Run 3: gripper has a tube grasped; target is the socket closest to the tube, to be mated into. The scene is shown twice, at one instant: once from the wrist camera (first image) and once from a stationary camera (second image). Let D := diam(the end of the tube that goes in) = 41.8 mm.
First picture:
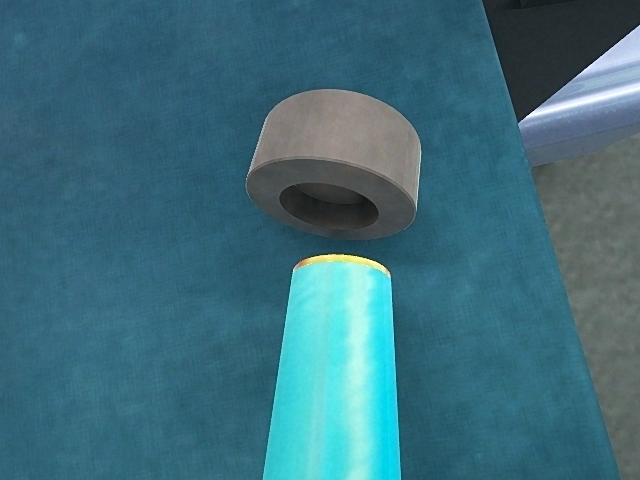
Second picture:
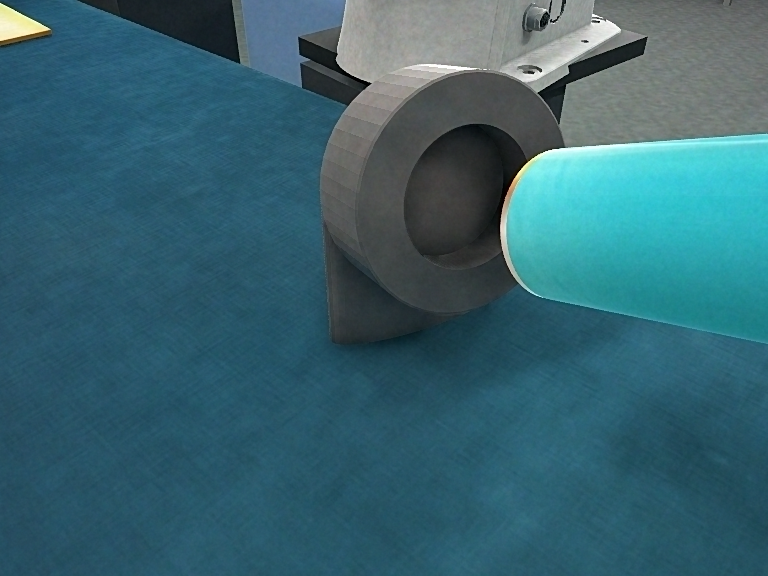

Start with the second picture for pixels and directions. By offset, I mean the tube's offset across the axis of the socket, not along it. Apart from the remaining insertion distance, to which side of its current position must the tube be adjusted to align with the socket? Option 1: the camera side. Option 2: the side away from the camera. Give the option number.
1
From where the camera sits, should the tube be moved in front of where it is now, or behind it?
in front
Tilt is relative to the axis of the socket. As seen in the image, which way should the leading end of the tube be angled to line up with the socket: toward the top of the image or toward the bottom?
top
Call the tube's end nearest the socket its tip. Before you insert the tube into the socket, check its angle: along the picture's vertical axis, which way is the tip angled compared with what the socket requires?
Down
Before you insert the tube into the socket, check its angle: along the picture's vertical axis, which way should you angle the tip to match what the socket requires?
Up
